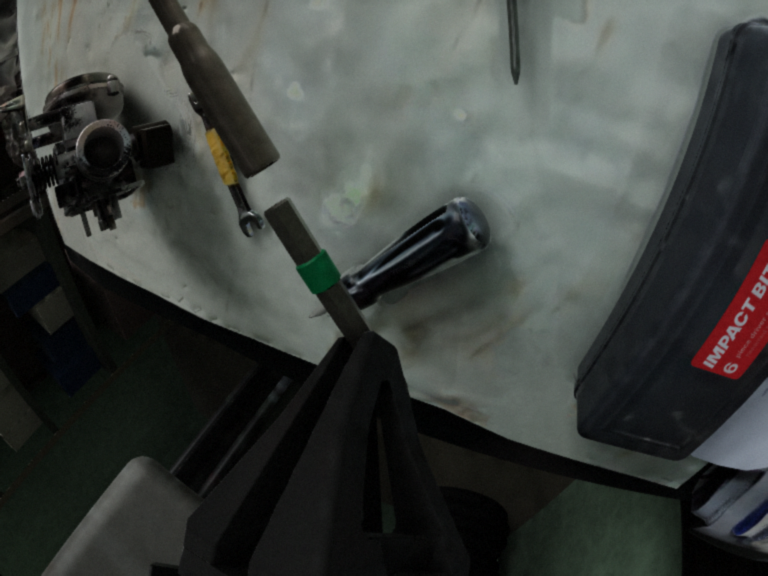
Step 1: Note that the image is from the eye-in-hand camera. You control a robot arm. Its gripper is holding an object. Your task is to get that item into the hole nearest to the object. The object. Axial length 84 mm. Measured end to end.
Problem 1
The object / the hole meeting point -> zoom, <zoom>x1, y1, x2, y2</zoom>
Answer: <zoom>190, 140, 380, 330</zoom>
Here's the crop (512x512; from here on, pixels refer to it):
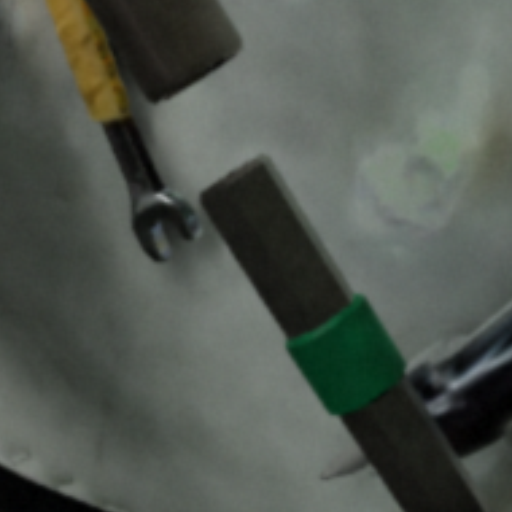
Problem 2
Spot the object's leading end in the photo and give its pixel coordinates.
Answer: (231, 172)
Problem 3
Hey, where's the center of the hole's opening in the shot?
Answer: (199, 76)
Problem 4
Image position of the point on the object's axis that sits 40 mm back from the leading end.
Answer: (422, 471)
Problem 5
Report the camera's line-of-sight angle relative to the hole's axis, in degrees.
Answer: 86°
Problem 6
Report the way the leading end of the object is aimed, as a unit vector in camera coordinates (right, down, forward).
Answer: [-0.48, -0.80, -0.36]
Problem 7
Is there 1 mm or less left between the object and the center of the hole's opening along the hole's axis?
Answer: No
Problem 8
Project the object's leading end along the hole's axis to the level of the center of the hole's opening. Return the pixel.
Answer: (176, 87)
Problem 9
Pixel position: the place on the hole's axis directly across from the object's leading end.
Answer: (251, 157)
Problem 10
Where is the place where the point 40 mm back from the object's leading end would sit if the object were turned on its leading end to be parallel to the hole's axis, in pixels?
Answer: (427, 467)
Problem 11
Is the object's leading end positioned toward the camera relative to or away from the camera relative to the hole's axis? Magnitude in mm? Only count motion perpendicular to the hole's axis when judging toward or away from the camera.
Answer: Unclear from this view: somewhere between 21 mm toward and 1 mm toward. I'd look again from closer, or from another side.
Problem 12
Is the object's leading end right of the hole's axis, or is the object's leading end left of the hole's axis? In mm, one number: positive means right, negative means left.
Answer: -3
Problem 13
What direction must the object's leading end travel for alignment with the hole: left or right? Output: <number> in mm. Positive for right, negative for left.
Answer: 3
